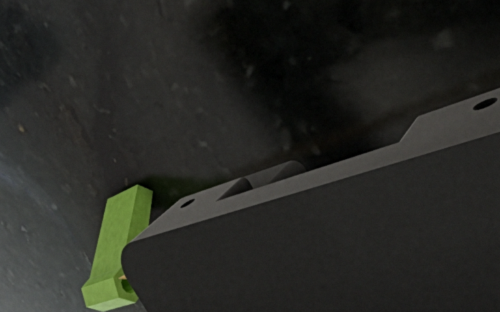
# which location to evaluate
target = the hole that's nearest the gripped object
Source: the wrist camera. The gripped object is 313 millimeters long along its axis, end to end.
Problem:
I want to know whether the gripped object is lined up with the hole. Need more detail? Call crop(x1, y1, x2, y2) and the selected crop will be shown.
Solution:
crop(80, 212, 180, 312)
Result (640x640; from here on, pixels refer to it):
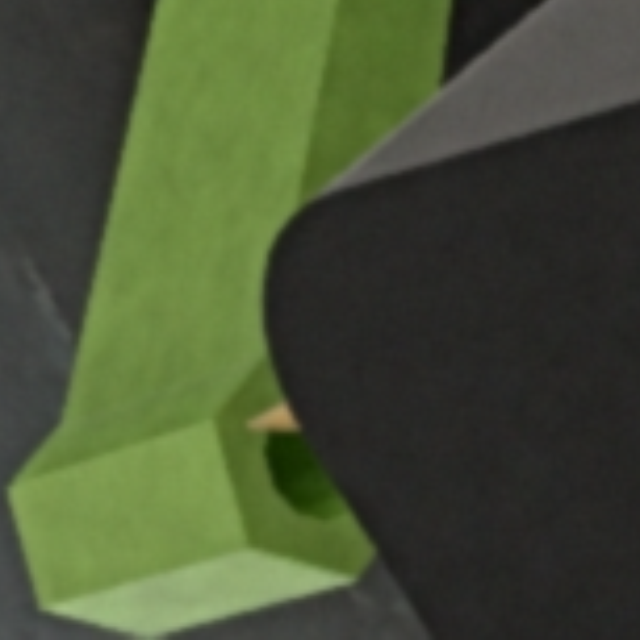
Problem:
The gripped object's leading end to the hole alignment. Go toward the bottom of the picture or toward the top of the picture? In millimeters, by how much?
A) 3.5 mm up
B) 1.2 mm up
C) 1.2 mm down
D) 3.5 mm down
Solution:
D
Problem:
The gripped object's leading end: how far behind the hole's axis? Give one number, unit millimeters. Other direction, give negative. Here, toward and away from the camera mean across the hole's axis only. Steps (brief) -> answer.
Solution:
Leading end at (249, 425), hole at (321, 453)
Gap along the axis ≈ 1.0 mm
Pushed straight in, it lands at (241, 427)
Its miss has a component of 69.6 px toward the viewer
Scale that way ≈ 11.77 px/mm
Offset = 69.6 / 11.77 = 5.9 mm
So: -5.9
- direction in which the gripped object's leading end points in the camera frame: [-0.71, 0.27, 0.65]
